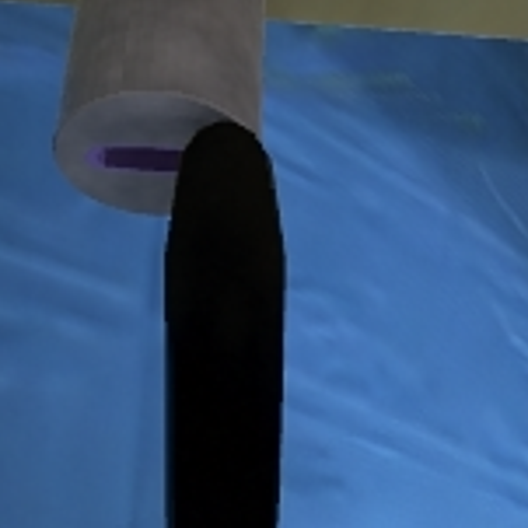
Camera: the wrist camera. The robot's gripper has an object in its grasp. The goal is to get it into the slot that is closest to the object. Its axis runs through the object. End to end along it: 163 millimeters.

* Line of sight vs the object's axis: 49 degrees
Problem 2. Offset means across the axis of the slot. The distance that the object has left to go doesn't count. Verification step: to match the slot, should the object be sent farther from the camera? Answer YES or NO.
YES
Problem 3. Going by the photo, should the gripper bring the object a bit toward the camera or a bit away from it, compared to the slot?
A bit away from the camera, 9.6 mm.
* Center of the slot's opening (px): (156, 159)
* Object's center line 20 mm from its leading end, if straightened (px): (220, 256)
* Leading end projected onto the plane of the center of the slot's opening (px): (227, 120)
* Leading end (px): (227, 127)
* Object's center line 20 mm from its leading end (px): (222, 254)
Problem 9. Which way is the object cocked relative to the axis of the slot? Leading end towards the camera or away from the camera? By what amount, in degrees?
1 degree away
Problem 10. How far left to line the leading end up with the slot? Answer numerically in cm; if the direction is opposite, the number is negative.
0.88
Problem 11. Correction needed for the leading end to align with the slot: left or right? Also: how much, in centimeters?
0.88 cm left
